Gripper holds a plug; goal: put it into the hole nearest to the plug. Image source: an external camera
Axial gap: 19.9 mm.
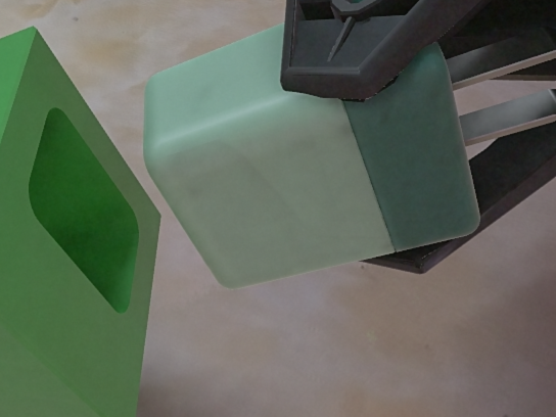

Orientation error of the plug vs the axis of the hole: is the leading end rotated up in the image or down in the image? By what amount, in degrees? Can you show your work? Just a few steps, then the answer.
Leading end at (182, 189)
50 mm back along its center line: (478, 97)
If it were straight, that would be at (487, 125)
The difference has a component of 29.9 px up in the image
At about 6.36 px/mm, that's 29.9 / 6.36 = 4.7 mm
Its rear end leans asin(4.7 / 50) = 5° that way, so its leading end points down in the image
So: 5 degrees down
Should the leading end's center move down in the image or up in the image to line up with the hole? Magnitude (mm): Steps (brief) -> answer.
Leading end at (182, 189), hole at (90, 213)
Gap along the axis ≈ 19.9 mm
Pushed straight in, it lands at (92, 208)
Its miss has a component of 5.1 px up in the image
Scale that way ≈ 4.85 px/mm
Offset = 5.1 / 4.85 = 1.1 mm
So: 1.1 mm down
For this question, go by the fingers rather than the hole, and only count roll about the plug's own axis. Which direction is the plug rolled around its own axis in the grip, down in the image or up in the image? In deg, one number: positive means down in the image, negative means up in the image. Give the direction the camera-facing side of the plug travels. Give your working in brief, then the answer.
Across its leading end, its midline runs from (138, 115) to (220, 250)
Square in the fingers, that would run from (138, 115) to (220, 250)
So it's rolled about 0°
So: 0
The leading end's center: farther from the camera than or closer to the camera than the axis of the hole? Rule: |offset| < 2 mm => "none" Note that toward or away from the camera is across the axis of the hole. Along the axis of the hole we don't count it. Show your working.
Leading end at (182, 189), hole at (90, 213)
Gap along the axis ≈ 19.9 mm
Pushed straight in, it lands at (92, 208)
Its miss has a component of 2.6 px farther from the camera
Scale that way ≈ 2.2 px/mm
Offset = 2.6 / 2.2 = 1.2 mm
So: none
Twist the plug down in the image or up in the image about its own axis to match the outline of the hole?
down
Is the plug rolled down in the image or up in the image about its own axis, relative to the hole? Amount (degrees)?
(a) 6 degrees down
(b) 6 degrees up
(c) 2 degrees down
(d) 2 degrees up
d
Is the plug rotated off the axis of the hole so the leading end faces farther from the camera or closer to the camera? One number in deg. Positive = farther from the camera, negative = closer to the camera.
-5
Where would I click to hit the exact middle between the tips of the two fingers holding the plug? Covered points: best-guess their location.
(357, 180)
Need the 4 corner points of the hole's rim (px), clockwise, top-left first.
(52, 95), (141, 221), (126, 323), (22, 203)
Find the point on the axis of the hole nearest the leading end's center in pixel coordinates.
(181, 195)
